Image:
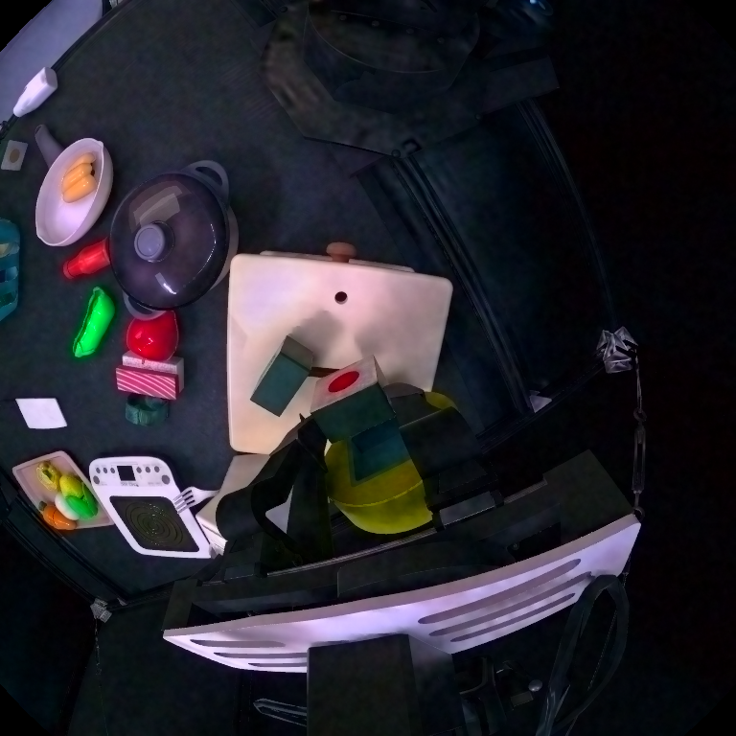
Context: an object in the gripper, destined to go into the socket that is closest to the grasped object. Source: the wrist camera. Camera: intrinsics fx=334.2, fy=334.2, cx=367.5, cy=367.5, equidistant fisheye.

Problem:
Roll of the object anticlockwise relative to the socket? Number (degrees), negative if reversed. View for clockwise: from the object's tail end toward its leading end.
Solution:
-4
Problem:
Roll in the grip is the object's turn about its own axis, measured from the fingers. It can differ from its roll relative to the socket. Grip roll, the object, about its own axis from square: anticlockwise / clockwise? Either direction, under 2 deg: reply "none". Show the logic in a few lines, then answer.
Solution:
Across its leading end, its midline runs from (332, 425) to (392, 399)
Square in the fingers, that would run from (332, 425) to (392, 399)
So it's rolled about 0°
Answer: none
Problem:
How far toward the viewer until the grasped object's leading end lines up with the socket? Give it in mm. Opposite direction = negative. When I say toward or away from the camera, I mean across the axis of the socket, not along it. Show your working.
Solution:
Leading end at (361, 412), socket at (385, 441)
Gap along the axis ≈ 13.6 mm
Pushed straight in, it lands at (373, 430)
Its miss has a component of 15.8 px away from the viewer
Scale that way ≈ 0.99 px/mm
Offset = 15.8 / 0.99 = 16.0 mm
Answer: 16.0
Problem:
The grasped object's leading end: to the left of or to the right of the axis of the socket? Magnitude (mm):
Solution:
1.7 mm left
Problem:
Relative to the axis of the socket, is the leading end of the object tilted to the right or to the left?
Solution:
left
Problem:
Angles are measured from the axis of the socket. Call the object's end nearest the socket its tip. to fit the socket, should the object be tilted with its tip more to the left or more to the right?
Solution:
right
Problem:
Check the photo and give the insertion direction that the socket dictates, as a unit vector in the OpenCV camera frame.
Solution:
[0.49, 0.79, 0.37]
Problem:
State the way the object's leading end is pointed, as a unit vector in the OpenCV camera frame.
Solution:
[0.44, 0.82, 0.38]
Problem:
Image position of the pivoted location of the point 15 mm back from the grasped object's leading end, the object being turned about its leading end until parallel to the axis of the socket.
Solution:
(347, 391)
